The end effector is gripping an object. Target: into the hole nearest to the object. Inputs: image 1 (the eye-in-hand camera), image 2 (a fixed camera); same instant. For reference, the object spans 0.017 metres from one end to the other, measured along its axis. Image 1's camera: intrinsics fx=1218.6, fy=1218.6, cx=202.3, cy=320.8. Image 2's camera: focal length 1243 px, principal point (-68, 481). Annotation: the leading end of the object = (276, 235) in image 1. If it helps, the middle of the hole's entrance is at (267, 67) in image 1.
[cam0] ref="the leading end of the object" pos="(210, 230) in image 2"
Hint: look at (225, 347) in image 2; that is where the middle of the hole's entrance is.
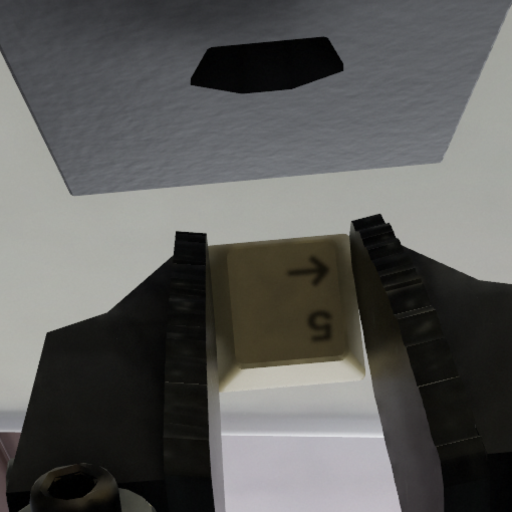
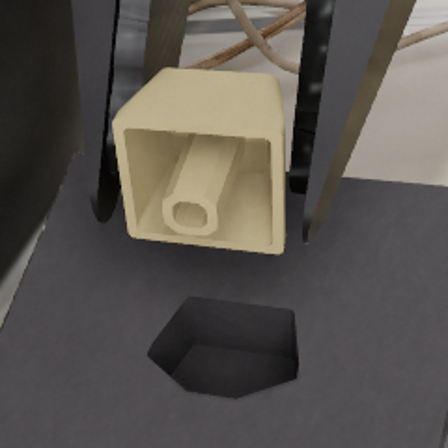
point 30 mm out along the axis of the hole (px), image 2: (210, 173)
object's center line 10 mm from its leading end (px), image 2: (205, 160)
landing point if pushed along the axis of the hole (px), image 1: (260, 66)

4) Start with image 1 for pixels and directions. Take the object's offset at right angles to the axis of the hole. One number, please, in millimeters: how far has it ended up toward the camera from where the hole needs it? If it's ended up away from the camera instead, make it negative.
+0.6 mm

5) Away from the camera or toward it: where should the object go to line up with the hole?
Away from it
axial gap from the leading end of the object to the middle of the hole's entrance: 20.5 mm
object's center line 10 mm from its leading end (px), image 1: (284, 319)

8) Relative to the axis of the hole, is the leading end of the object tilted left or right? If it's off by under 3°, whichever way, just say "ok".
ok

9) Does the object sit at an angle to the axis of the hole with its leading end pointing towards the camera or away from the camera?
away

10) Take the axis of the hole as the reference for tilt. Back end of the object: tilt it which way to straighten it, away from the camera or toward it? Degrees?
Away from the camera, 3°
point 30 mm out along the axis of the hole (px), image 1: (291, 317)
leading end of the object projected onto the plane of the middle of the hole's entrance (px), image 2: (220, 343)
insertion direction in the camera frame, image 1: [-0.08, -0.97, 0.21]

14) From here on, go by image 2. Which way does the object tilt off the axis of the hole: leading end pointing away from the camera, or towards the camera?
towards

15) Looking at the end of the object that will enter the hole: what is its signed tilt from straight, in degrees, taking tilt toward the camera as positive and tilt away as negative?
3°
